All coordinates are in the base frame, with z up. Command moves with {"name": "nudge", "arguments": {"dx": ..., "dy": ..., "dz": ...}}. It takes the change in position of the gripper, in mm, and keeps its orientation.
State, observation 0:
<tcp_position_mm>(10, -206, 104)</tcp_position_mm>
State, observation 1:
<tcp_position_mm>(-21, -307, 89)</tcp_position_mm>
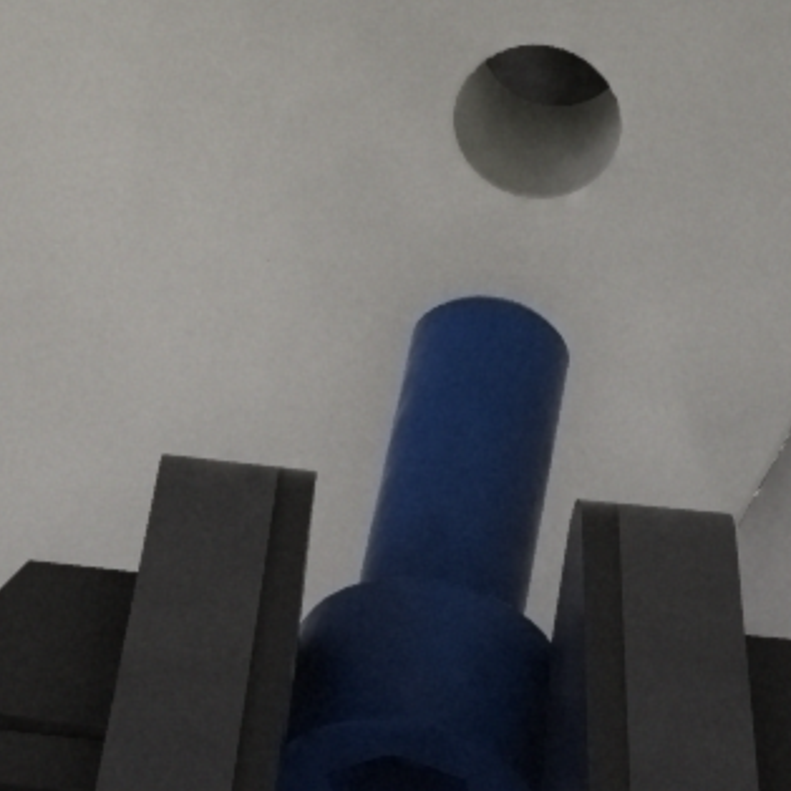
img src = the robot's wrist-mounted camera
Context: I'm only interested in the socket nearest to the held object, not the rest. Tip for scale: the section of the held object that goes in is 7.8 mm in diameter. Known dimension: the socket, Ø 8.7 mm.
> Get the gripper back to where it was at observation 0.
{"name": "nudge", "arguments": {"dx": 31, "dy": 101, "dz": 15}}
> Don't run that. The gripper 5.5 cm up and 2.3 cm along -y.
{"name": "nudge", "arguments": {"dx": 0, "dy": -23, "dz": 55}}
